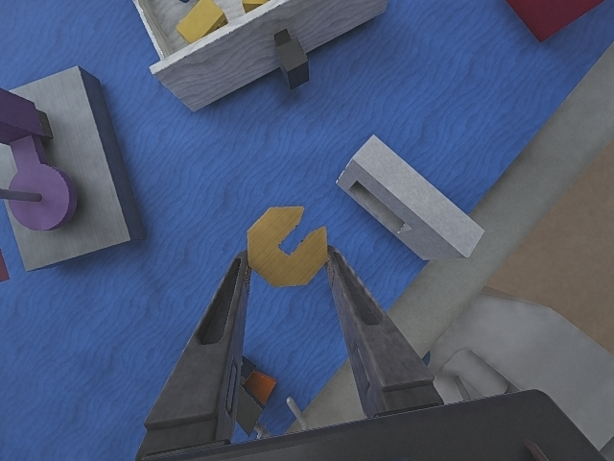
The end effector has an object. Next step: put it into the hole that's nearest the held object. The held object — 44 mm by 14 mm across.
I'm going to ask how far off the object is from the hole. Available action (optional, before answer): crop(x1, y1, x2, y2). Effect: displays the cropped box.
crop(240, 90, 460, 310)
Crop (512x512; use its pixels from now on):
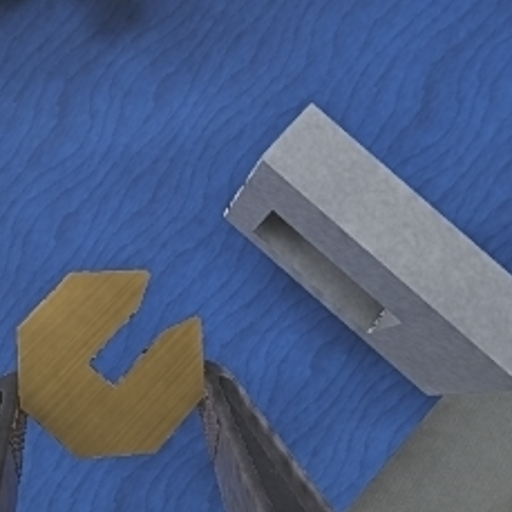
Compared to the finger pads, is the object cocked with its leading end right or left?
right
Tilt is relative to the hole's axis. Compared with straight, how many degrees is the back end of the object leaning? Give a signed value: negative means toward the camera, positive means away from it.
+5°
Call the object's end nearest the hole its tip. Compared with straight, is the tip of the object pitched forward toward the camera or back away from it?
The tip is pitched forward toward the camera.
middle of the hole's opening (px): (322, 274)
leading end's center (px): (169, 298)
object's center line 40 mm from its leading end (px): (63, 416)
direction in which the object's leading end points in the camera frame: [0.66, -0.74, 0.14]
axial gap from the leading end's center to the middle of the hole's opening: 35 mm
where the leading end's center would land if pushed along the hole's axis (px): (251, 208)
